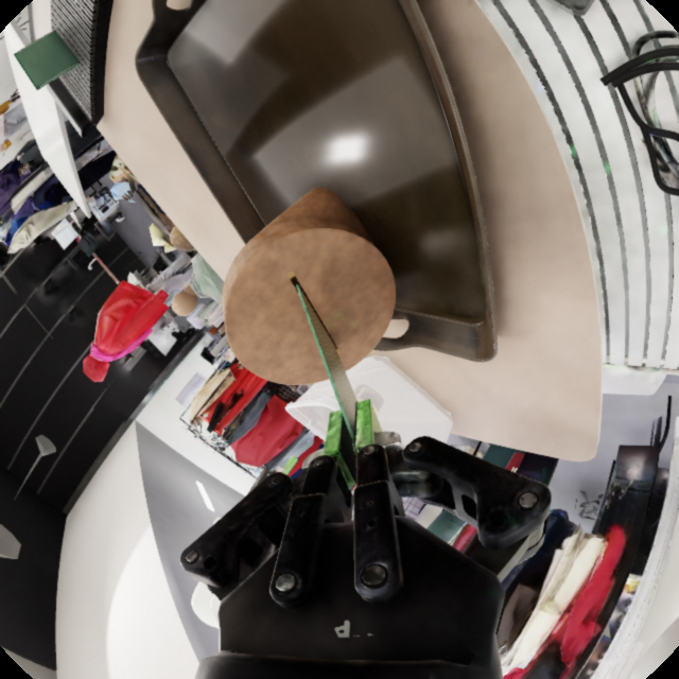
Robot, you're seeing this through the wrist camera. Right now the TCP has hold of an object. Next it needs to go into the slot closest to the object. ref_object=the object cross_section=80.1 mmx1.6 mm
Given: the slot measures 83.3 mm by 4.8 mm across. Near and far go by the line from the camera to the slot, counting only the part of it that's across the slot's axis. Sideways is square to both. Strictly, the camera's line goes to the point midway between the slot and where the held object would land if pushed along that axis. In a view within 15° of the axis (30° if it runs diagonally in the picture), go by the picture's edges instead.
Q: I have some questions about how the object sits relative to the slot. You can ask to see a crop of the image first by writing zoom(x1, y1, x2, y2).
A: zoom(200, 230, 410, 440)
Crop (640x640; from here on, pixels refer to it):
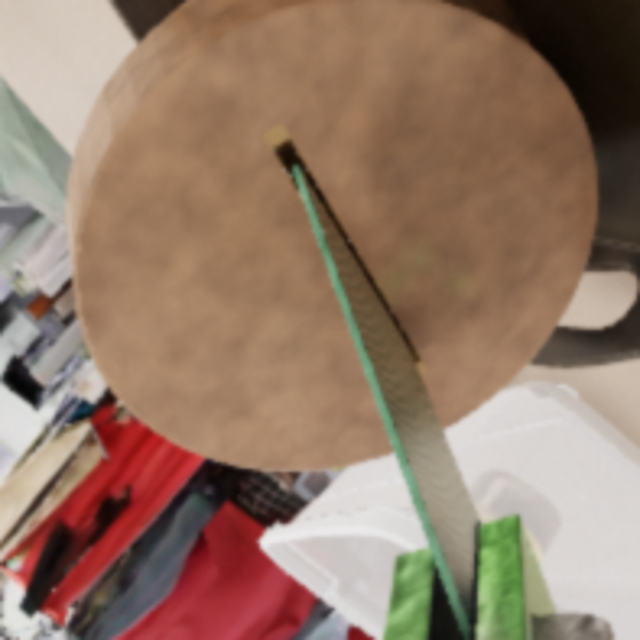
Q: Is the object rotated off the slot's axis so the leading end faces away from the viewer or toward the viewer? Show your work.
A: Leading end at (358, 270)
50 mm back along its center line: (418, 423)
If it were straight, that would be at (428, 388)
The difference has a component of 27.9 px away from the viewer
At about 3.23 px/mm, that's 27.9 / 3.23 = 8.6 mm
Its rear end leans asin(8.6 / 50) = 10° that way, so its leading end points toward the viewer
Answer: toward
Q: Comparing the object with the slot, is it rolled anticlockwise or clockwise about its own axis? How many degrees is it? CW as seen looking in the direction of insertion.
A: 1 degree clockwise
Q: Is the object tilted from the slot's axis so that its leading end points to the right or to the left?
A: right
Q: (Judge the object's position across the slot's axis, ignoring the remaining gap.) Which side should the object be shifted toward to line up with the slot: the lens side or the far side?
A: the far side
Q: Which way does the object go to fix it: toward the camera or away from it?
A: Away from the camera, 3.0 mm.
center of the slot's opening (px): (354, 265)
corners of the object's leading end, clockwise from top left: (291, 167), (297, 164), (411, 352), (406, 354)
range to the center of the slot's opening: 25.2 cm
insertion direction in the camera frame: [-0.35, -0.56, 0.75]
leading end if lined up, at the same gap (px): (362, 278)
